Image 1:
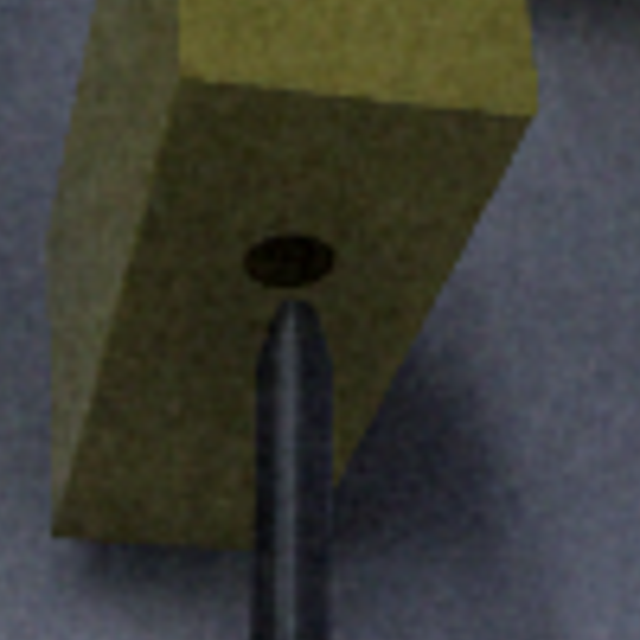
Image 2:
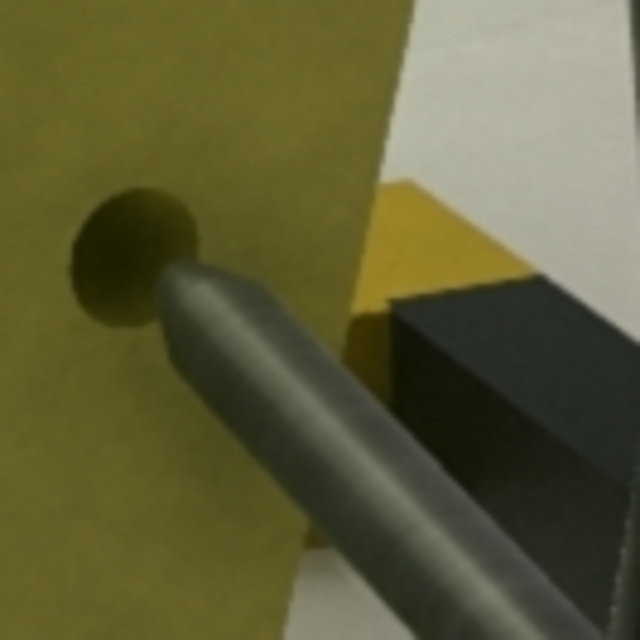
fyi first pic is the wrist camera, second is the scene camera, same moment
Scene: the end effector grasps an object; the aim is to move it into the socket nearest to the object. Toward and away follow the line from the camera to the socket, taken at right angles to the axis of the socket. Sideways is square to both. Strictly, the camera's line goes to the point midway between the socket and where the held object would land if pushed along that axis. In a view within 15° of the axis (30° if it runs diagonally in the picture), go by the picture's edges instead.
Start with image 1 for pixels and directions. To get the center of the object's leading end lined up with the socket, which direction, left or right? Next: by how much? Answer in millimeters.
Left, 0.2 mm

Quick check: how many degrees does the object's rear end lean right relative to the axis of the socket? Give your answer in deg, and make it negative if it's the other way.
-4

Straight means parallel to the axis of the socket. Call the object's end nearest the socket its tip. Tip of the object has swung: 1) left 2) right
2

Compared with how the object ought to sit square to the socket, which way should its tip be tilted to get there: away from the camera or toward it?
Away from the camera

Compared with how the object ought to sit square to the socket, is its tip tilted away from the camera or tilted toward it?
Toward it
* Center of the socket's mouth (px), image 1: [289, 261]
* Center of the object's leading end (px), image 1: [295, 304]
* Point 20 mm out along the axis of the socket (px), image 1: [304, 489]
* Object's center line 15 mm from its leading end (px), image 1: [293, 490]
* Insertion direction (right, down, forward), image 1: [-0.05, -0.94, 0.33]
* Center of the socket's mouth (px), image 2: [134, 258]
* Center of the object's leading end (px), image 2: [178, 283]
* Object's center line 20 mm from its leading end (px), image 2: [371, 490]
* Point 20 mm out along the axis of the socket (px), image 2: [350, 385]
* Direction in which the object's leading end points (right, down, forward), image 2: [-0.33, -0.39, 0.86]
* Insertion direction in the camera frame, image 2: [-0.39, -0.21, 0.90]
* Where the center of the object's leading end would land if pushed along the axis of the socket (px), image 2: [139, 260]
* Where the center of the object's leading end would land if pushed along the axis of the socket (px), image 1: [292, 262]
